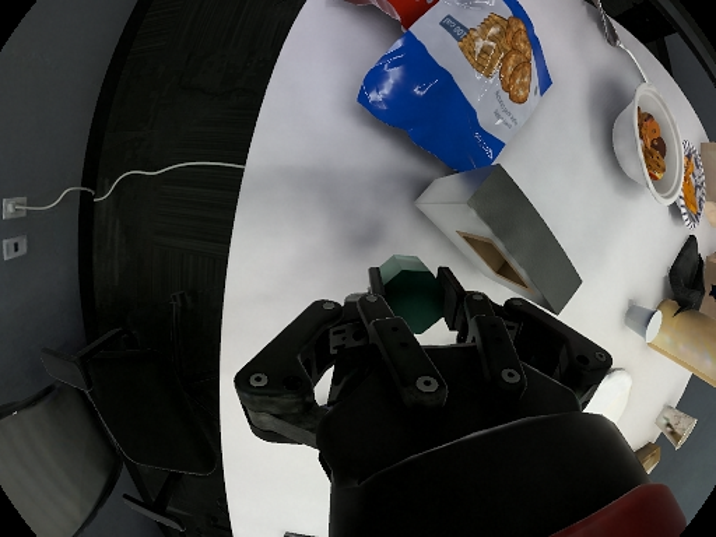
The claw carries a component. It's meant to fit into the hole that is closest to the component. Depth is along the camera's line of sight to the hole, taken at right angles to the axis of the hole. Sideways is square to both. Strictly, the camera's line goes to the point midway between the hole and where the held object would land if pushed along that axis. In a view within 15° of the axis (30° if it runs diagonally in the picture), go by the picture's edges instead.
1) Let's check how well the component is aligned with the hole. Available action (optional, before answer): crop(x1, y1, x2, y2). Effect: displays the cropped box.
crop(330, 70, 590, 330)
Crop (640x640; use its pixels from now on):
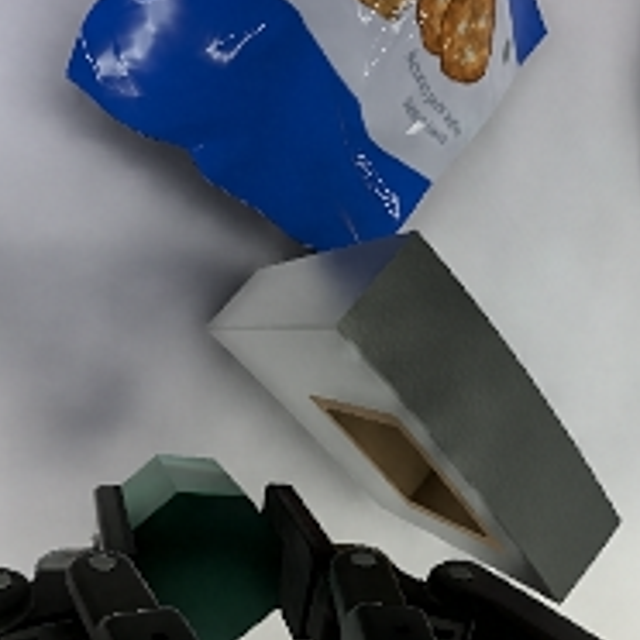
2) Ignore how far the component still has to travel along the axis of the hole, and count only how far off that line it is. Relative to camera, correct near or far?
Far
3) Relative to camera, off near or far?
Near
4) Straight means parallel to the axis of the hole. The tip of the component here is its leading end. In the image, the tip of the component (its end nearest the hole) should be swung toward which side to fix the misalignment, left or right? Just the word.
left
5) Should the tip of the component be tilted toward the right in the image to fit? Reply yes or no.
no
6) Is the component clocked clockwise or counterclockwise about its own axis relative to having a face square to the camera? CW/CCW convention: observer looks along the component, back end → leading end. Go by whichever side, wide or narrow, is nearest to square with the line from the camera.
Clockwise
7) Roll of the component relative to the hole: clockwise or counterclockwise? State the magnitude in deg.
Counterclockwise, 1 degree
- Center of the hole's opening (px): [403, 469]
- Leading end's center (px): [247, 498]
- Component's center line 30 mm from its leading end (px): [153, 575]
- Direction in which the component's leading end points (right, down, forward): [0.75, -0.64, -0.17]
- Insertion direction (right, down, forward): [0.66, -0.74, -0.12]
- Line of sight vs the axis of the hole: 78 degrees
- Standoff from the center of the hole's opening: 36.0 mm
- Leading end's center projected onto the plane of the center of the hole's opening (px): [343, 389]
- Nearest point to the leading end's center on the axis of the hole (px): [317, 567]
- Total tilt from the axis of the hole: 8 degrees
